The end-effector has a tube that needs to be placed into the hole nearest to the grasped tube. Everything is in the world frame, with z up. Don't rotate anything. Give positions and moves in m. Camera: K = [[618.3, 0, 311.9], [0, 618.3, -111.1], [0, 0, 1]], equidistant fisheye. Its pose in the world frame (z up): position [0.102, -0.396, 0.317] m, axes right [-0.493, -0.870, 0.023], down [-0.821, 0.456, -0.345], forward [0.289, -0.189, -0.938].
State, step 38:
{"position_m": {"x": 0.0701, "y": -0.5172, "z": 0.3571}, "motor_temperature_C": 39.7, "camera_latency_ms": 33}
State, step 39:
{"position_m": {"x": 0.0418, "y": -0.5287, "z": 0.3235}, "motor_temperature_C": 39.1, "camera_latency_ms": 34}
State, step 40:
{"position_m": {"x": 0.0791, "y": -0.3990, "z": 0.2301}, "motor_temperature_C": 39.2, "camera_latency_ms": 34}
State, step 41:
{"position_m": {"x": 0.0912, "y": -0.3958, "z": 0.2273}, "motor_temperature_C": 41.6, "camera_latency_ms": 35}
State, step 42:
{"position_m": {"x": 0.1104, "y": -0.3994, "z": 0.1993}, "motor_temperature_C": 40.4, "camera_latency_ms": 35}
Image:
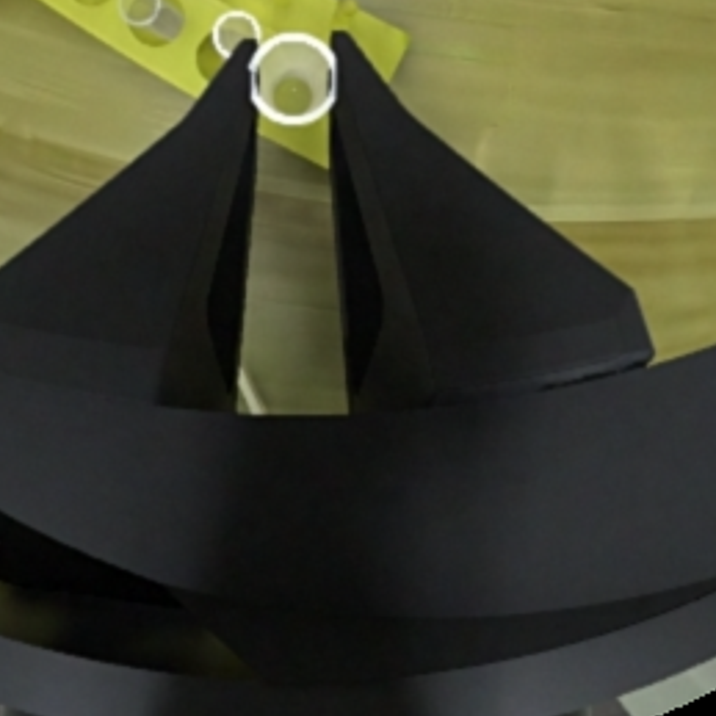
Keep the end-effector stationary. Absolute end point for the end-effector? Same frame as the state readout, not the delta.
{"x": 0.1104, "y": -0.3994, "z": 0.1993}

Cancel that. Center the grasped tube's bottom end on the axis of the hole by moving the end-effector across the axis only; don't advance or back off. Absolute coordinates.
{"x": 0.1091, "y": -0.4014, "z": 0.1993}

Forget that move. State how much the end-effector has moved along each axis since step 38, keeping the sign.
{"x": 0.0403, "y": 0.1178, "z": -0.1578}
